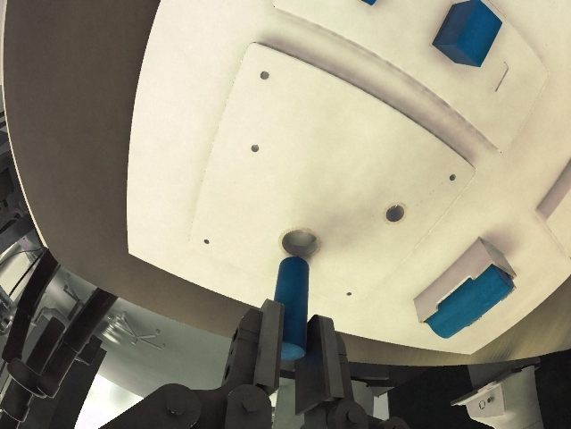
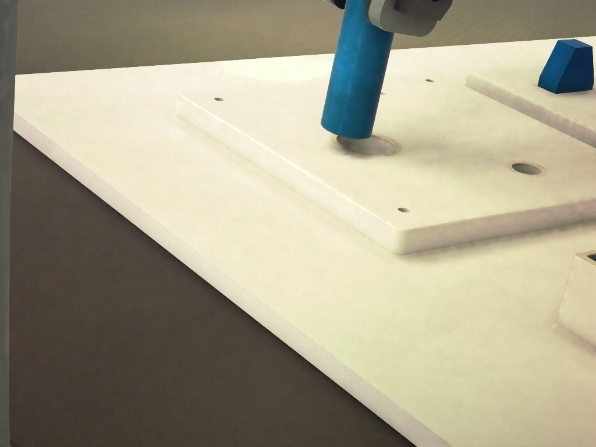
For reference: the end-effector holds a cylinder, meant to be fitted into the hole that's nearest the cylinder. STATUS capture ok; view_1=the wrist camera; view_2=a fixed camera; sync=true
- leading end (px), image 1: [294, 267]
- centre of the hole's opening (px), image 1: [299, 244]
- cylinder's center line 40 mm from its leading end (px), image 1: [288, 333]
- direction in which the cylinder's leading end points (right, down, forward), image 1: [0.09, -0.51, 0.85]
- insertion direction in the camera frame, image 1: [0.11, -0.58, 0.81]
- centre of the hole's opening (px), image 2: [366, 142]
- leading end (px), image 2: [345, 131]
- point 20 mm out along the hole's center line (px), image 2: [377, 79]
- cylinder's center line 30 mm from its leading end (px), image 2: [367, 32]
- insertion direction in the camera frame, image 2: [-0.15, 0.91, 0.39]
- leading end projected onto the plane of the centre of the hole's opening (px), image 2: [342, 149]
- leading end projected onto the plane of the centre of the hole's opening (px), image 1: [295, 259]

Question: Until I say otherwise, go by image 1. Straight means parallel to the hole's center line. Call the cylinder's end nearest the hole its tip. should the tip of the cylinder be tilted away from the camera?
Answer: no

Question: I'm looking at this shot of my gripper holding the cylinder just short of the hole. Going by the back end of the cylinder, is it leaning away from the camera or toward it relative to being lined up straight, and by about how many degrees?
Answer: Toward the camera, 4°

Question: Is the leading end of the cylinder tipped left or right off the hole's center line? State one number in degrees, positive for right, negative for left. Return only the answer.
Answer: -1

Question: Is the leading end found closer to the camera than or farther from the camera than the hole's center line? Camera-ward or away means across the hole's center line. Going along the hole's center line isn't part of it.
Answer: farther

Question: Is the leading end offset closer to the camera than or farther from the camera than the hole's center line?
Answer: farther

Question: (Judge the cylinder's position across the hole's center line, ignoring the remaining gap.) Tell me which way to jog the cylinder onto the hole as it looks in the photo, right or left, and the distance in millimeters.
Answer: Right, 1.6 millimeters
